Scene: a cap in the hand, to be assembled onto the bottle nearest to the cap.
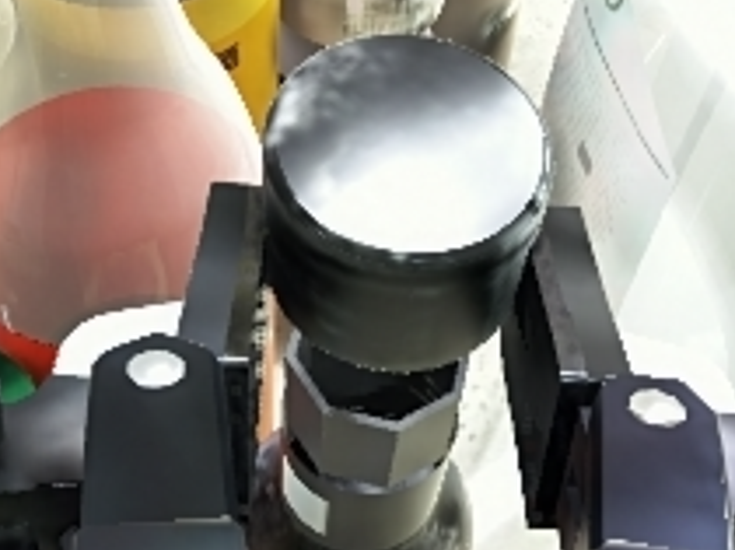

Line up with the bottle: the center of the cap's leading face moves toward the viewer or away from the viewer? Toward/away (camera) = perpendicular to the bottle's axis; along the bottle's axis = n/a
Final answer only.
away
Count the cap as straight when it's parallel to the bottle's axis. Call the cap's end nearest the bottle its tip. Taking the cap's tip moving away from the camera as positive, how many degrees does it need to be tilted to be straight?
-3°
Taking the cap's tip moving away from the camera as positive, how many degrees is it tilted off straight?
3°
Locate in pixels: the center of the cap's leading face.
(392, 255)
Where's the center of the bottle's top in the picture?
(381, 345)
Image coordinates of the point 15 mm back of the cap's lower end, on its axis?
(402, 187)
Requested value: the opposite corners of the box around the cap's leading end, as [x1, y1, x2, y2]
[264, 151, 520, 373]
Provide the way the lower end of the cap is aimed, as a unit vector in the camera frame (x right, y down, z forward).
[-0.08, 0.53, 0.84]
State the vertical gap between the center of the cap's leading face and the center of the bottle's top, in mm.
24.4
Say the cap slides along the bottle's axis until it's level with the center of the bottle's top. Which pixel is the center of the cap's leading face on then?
(379, 351)
